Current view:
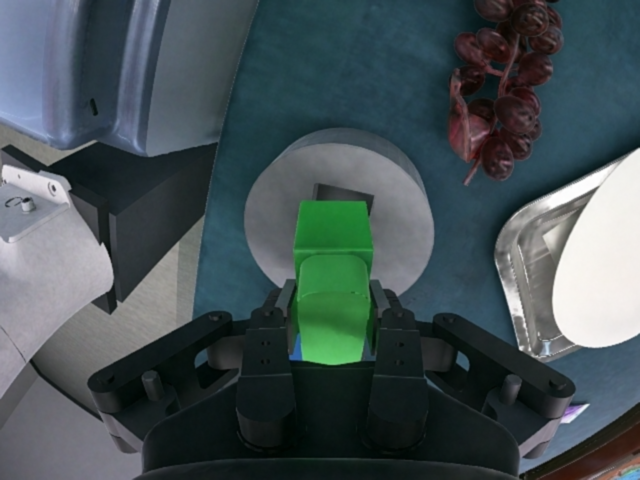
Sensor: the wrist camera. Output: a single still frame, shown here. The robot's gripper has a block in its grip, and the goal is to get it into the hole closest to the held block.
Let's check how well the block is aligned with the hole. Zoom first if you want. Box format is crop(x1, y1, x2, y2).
crop(190, 130, 480, 420)
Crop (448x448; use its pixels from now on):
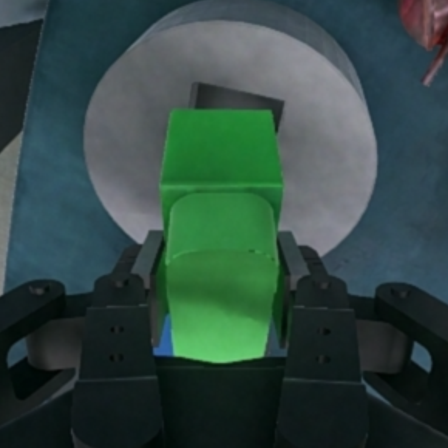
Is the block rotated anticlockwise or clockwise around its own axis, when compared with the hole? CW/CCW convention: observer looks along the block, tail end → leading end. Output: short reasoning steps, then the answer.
Across its leading end, its midline runs from (174, 184) to (265, 185)
Matched to the hole, that would run from (174, 180) to (265, 190)
So it's rolled about 8° anticlockwise
Answer: anticlockwise
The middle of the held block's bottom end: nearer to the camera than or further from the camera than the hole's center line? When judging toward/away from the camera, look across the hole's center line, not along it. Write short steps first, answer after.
Leading end at (220, 185), hole at (224, 170)
Gap along the axis ≈ 12.7 mm
Pushed straight in, it lands at (225, 166)
Its miss has a component of 3.5 px nearer to the camera
Scale that way ≈ 2.23 px/mm
Offset = 3.5 / 2.23 = 1.6 mm
Answer: nearer
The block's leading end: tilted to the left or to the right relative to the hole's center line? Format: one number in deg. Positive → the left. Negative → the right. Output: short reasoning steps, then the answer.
Leading end at (220, 185)
50 mm back along its center line: (220, 301)
If it were straight, that would be at (192, 285)
The difference has a component of 31.9 px to the right
At about 3.59 px/mm, that's 31.9 / 3.59 = 8.9 mm
Its tail end leans asin(8.9 / 50) = 10° that way, so its leading end points to the left
Answer: 10
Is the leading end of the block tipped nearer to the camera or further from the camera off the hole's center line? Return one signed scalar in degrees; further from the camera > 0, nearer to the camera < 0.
-5
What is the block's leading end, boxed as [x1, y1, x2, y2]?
[169, 107, 273, 246]
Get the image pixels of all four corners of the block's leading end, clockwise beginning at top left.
(169, 107), (273, 108), (259, 246), (177, 245)
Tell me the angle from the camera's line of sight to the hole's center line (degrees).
33
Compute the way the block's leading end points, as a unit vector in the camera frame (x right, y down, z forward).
[0.03, -0.64, 0.77]
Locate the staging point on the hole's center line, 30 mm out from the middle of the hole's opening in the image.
(211, 218)
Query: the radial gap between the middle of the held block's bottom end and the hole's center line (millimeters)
1.6
